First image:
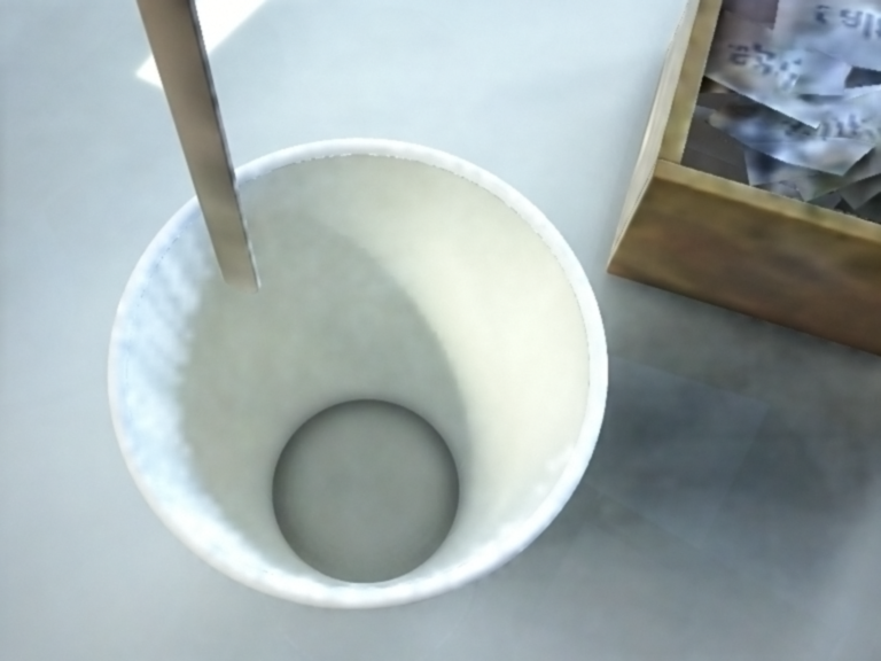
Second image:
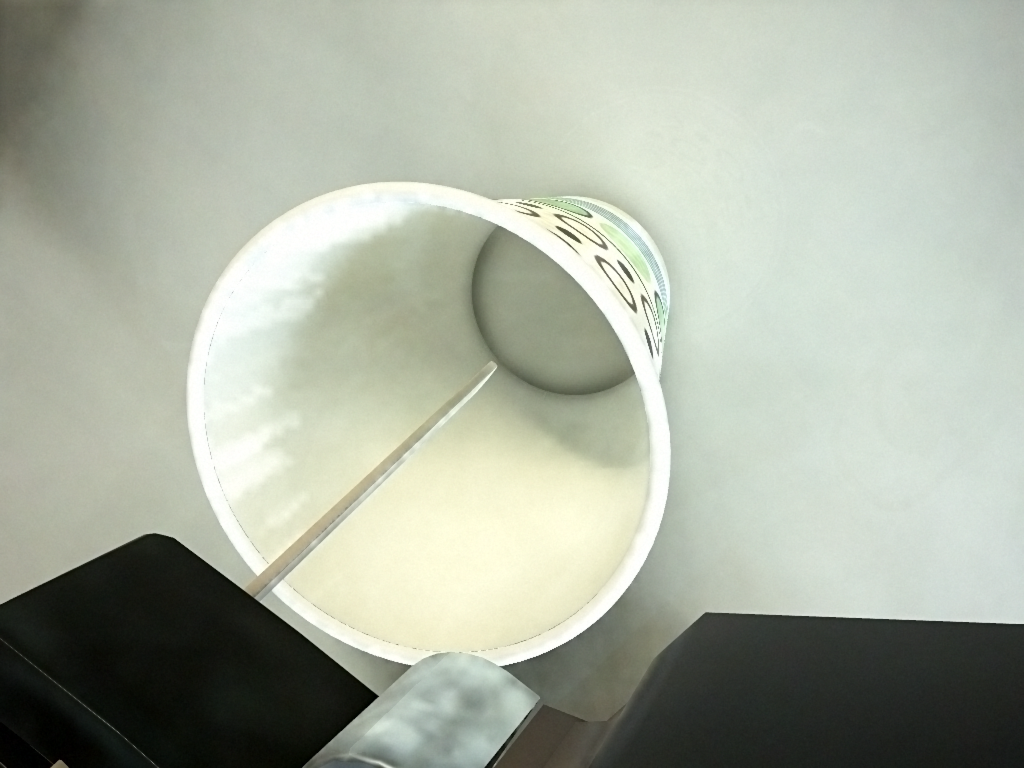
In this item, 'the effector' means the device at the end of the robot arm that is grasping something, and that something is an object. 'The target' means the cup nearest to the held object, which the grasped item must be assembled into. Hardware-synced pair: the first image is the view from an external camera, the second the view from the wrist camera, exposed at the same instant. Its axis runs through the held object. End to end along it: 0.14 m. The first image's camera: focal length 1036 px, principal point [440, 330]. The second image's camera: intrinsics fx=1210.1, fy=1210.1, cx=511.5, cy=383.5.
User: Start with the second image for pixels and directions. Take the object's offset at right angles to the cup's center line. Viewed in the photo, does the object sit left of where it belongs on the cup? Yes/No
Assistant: No

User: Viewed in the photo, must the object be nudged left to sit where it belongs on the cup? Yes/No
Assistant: Yes

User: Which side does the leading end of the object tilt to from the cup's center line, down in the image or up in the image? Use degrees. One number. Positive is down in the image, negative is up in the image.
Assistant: -0.4

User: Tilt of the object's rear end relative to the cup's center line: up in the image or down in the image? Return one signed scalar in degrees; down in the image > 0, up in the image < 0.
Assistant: 0.4

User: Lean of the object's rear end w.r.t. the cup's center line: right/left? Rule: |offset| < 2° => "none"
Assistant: none

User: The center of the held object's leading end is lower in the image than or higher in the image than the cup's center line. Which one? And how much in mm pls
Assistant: 15.5 mm higher

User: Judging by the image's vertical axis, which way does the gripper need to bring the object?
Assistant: Down
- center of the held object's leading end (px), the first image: [243, 289]
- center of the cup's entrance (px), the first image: [361, 351]
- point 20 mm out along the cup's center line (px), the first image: [360, 306]
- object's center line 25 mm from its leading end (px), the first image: [225, 220]
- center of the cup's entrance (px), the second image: [411, 442]
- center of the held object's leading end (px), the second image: [487, 372]
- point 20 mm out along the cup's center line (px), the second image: [364, 486]
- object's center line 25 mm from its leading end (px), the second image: [432, 425]
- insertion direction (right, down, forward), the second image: [0.29, -0.29, 0.91]
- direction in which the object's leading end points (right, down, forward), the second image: [0.29, -0.30, 0.91]
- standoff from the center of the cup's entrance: 6.1 mm
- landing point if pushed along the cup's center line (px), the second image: [499, 362]
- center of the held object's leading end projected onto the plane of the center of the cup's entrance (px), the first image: [247, 302]
